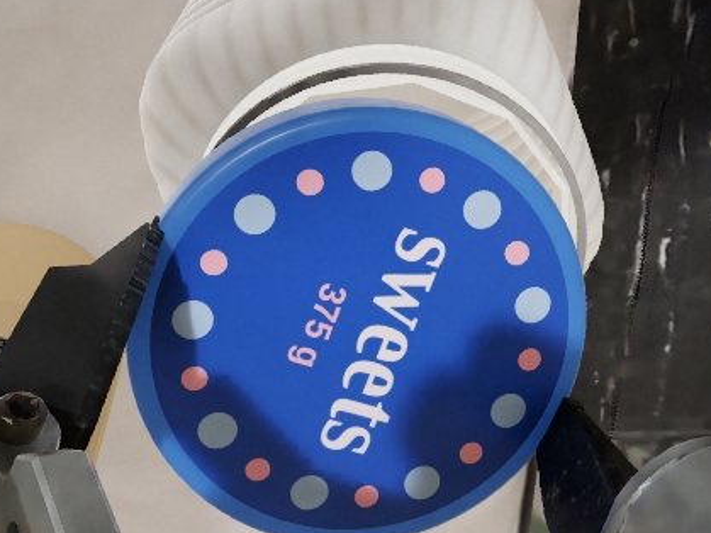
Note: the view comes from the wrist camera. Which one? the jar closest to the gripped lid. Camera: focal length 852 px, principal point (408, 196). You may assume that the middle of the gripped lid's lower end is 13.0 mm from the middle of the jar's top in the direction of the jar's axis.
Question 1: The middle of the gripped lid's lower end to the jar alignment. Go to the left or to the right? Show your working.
Leading end at (359, 316), jar at (387, 258)
Gap along the axis ≈ 13.0 mm
Pushed straight on, it lands at (359, 281)
Its miss has a component of 28.3 px to the left
Scale that way ≈ 4.7 px/mm
Offset = 28.3 / 4.7 = 6.0 mm
Answer: right

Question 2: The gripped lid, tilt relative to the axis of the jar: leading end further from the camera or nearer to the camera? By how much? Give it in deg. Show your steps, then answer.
Leading end at (359, 316)
10 mm back along its center line: (366, 335)
If it were straight, that would be at (359, 346)
The difference has a component of 10.1 px nearer to the camera
At about 4.3 px/mm, that's 10.1 / 4.3 = 2.3 mm
Its rear end leans asin(2.3 / 10) = 13° that way, so its leading end points further from the camera
Answer: further, 13°

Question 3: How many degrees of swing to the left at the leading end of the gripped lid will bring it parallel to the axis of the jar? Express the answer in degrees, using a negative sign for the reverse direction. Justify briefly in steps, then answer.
Leading end at (359, 316)
10 mm back along its center line: (366, 335)
If it were straight, that would be at (359, 346)
The difference has a component of 7.7 px to the right
At about 5.27 px/mm, that's 7.7 / 5.27 = 1.5 mm
Its rear end leans asin(1.5 / 10) = 9° that way, so its leading end points to the left
Answer: -9

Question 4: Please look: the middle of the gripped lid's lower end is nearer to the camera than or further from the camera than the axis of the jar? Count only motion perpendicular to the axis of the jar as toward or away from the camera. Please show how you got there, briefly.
Leading end at (359, 316), jar at (387, 258)
Gap along the axis ≈ 13.0 mm
Pushed straight on, it lands at (359, 281)
Its miss has a component of 22.3 px further from the camera
Scale that way ≈ 4.01 px/mm
Offset = 22.3 / 4.01 = 5.6 mm
Answer: further
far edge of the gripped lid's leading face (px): (373, 510)
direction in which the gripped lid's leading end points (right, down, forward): [-0.19, -0.22, 0.96]
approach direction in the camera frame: [-0.05, -0.45, 0.89]
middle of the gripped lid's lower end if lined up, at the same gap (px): (389, 292)
